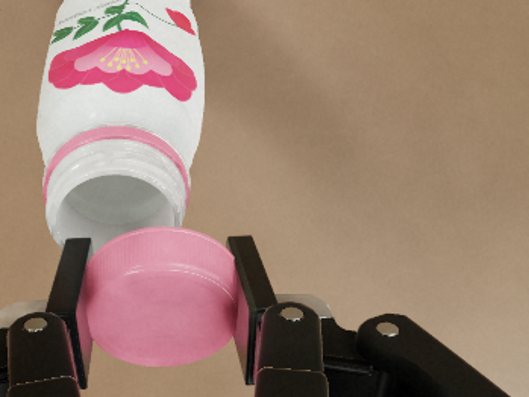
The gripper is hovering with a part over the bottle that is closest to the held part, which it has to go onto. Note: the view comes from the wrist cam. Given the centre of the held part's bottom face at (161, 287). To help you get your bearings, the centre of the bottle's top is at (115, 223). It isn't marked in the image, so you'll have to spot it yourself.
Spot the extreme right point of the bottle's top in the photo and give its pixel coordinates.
(182, 221)
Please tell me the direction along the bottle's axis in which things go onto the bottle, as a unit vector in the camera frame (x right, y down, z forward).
[-0.14, -0.71, 0.69]
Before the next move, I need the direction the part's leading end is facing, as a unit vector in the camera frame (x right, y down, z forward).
[-0.12, -0.71, 0.69]
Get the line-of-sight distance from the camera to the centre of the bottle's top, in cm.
14.6 cm
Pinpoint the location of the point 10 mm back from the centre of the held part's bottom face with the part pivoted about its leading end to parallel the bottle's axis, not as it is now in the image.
(164, 316)
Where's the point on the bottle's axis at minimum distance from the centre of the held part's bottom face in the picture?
(114, 258)
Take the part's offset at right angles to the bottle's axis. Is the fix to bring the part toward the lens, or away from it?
Toward the lens, 10.8 mm.
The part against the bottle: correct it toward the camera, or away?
toward the camera
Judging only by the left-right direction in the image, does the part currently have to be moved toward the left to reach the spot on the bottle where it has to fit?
Yes
